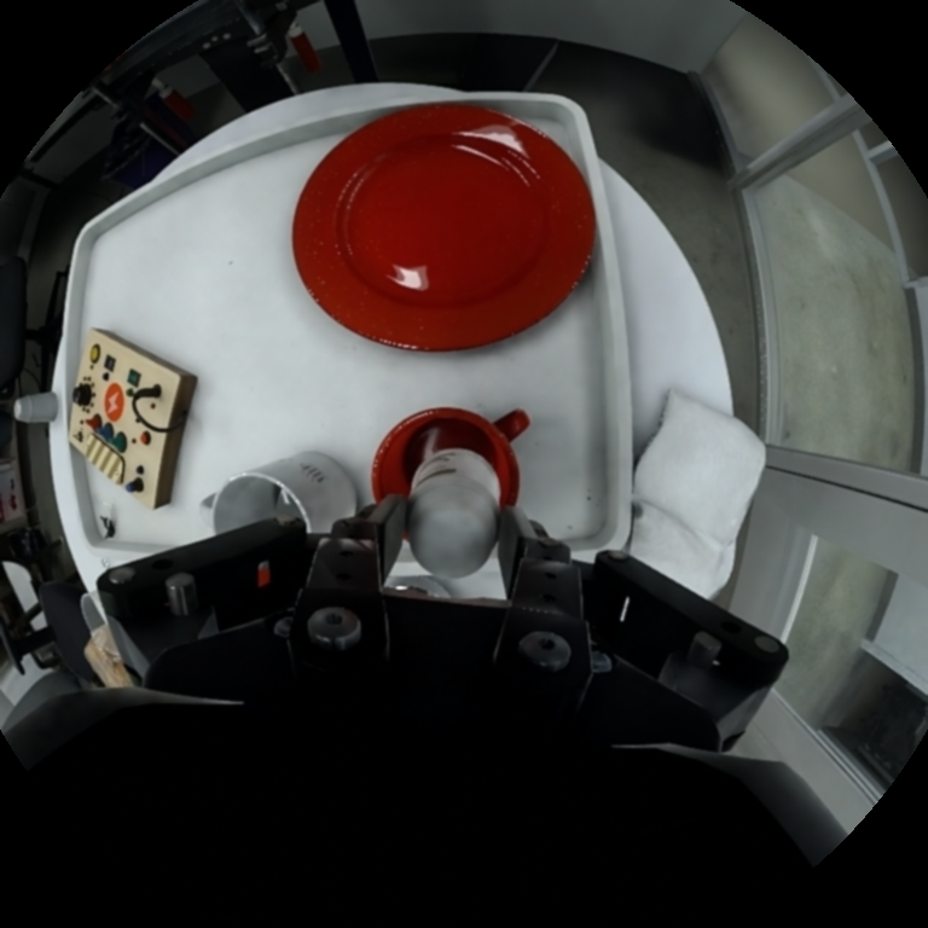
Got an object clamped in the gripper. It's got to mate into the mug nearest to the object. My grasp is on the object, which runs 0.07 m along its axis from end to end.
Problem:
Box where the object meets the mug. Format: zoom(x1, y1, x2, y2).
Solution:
zoom(310, 340, 610, 640)
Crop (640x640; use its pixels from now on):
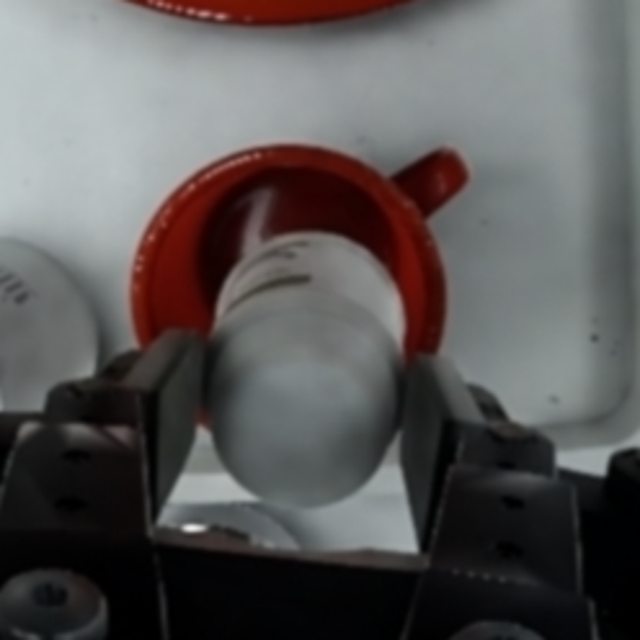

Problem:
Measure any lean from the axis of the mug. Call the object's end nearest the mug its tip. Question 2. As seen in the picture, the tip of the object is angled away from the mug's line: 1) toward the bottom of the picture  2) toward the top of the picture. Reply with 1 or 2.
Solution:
2

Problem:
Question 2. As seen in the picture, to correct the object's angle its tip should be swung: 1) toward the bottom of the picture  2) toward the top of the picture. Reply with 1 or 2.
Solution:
1

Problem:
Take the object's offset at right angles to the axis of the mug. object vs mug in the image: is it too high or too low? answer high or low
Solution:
high

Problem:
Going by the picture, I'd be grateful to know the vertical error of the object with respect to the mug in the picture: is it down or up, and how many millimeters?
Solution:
Up, 2.7 mm
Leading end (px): [310, 323]
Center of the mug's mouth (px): [286, 307]
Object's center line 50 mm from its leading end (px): [303, 394]
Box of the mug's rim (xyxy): [145, 163, 429, 442]
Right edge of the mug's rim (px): [432, 306]
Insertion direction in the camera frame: [0.00, -0.15, 0.99]

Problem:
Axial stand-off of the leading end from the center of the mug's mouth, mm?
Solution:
Hard to tell when looking along the axis: roughly 24 to 48 mm. A look from the side would help.
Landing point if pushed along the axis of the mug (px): [312, 297]
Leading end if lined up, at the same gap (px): [280, 334]
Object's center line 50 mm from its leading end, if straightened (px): [304, 386]
